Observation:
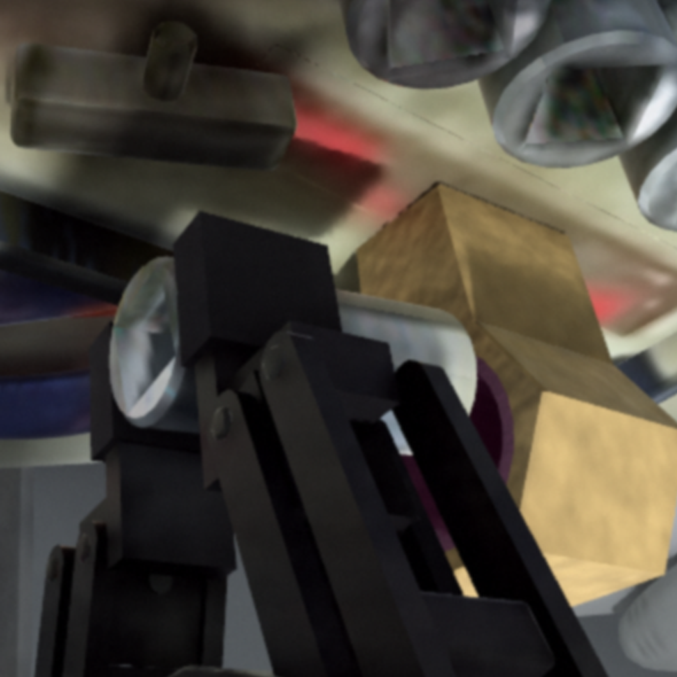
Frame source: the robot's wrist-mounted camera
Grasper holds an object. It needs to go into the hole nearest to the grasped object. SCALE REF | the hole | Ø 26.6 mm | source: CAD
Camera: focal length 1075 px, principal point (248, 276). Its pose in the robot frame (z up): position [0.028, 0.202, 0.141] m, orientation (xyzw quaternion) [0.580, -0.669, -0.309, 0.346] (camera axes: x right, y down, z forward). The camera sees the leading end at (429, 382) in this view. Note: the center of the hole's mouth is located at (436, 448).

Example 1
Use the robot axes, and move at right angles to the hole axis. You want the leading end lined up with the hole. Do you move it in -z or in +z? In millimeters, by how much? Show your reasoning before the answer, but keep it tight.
Move down in the image ≈ 9.1 mm, along [-0.45, 0.37, 0.81]
Move away from the camera ≈ 7.7 mm, along [-0.63, 0.51, -0.59]
z: 9.1 × 0.81 + 7.7 × -0.59 = 2.8 mm
=> 2.8 mm +z
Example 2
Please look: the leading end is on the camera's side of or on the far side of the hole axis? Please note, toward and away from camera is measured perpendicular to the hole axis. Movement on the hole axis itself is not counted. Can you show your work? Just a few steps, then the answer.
Leading end at (429, 382), hole at (436, 448)
Gap along the axis ≈ 11.3 mm
Pushed straight in, it lands at (485, 397)
Its miss has a component of 36.3 px towards the camera
Scale that way ≈ 4.73 px/mm
Offset = 36.3 / 4.73 = 7.7 mm
=> Camera's side
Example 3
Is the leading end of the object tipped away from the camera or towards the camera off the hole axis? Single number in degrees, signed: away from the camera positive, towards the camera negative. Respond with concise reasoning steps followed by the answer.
Leading end at (429, 382)
30 mm back along its center line: (249, 355)
If it were straight, that would be at (255, 334)
The difference has a component of 1.7 px away from the camera
At about 4.17 px/mm, that's 1.7 / 4.17 = 0.4 mm
Its tail end leans asin(0.4 / 30) = 1° that way, so its leading end points towards the camera
=> -1
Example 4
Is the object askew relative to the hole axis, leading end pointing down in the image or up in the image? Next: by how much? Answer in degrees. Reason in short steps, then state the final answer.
Leading end at (429, 382)
30 mm back along its center line: (249, 355)
If it were straight, that would be at (255, 334)
The difference has a component of 21.9 px down in the image
At about 7.88 px/mm, that's 21.9 / 7.88 = 2.8 mm
Its tail end leans asin(2.8 / 30) = 5° that way, so its leading end points up in the image
=> 5° up
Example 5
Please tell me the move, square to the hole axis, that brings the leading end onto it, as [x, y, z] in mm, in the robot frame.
[-9.0, 7.3, 2.9]
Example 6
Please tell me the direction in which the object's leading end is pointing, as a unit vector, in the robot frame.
[-0.58, -0.81, -0.07]
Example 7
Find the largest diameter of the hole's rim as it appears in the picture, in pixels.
178
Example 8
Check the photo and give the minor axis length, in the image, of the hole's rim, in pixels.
122
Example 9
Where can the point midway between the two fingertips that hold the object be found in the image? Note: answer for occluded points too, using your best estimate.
(202, 291)
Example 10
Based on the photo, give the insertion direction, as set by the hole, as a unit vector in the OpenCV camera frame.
[0.82, 0.25, 0.51]
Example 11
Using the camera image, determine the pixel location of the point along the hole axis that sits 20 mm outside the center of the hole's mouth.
(334, 424)
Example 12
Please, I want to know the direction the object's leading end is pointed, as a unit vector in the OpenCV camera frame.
[0.85, 0.16, 0.51]
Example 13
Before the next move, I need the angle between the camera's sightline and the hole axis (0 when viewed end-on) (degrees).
47
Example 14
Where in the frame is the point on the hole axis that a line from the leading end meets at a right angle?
(380, 435)
